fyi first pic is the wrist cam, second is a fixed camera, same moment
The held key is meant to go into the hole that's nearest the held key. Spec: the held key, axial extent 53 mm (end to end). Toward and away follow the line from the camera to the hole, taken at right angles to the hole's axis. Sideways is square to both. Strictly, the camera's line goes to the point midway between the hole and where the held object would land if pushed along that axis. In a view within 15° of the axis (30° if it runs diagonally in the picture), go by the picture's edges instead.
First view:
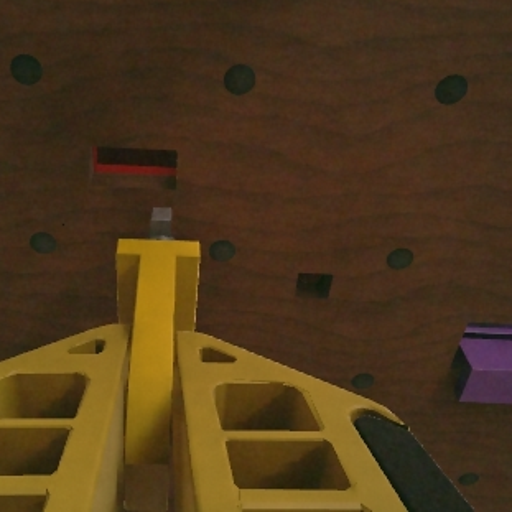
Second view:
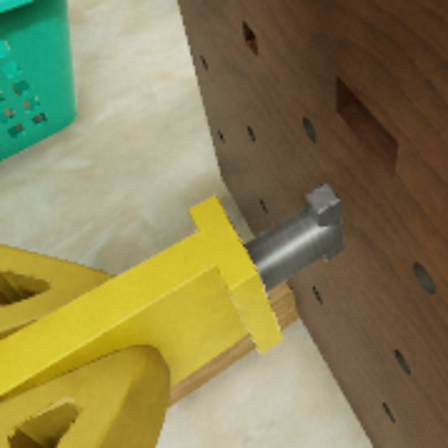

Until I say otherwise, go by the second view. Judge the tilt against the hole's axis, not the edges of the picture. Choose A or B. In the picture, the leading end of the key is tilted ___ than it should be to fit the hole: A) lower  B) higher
B

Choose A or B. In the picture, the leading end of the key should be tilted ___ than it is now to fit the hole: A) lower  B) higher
A

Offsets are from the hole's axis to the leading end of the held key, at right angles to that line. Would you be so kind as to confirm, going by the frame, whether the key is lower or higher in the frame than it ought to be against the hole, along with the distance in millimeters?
Lower, 11 mm

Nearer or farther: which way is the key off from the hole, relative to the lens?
Farther

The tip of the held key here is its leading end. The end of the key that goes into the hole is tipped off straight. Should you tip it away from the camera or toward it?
away

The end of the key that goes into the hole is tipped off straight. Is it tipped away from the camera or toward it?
toward
